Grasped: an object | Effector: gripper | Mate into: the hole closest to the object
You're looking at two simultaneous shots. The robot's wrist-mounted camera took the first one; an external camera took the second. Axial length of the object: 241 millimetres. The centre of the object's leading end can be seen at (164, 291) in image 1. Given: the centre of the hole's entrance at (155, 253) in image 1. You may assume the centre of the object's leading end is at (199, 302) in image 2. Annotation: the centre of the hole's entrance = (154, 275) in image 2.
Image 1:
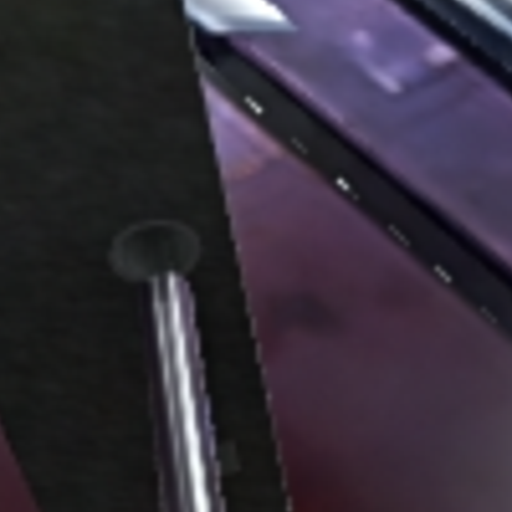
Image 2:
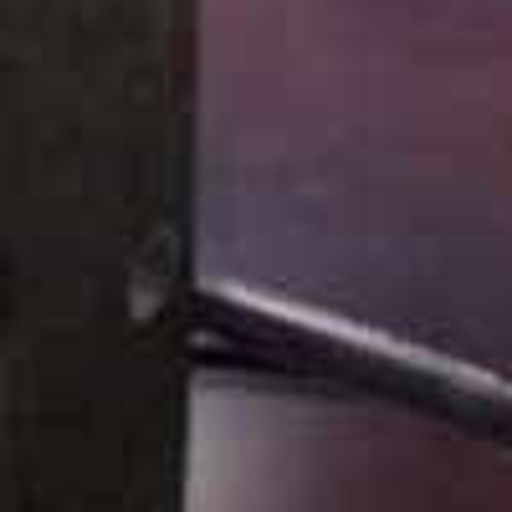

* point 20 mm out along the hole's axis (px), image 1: (173, 346)
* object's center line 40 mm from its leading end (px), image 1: (199, 494)
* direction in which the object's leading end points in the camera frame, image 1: [-0.11, -0.60, 0.79]
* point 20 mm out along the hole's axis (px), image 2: (290, 324)
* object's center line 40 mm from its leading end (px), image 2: (481, 402)
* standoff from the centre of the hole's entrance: 6.7 mm
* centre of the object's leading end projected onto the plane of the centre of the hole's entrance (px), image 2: (154, 286)
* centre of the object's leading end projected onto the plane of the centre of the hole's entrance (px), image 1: (158, 261)
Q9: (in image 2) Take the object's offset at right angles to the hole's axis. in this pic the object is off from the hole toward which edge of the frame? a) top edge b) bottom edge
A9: b
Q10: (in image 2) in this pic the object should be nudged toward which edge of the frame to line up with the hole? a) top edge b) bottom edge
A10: a
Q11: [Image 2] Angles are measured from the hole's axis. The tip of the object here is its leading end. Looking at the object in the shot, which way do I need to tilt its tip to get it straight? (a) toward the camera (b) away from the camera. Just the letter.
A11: a
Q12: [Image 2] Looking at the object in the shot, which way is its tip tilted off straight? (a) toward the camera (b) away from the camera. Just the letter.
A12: b
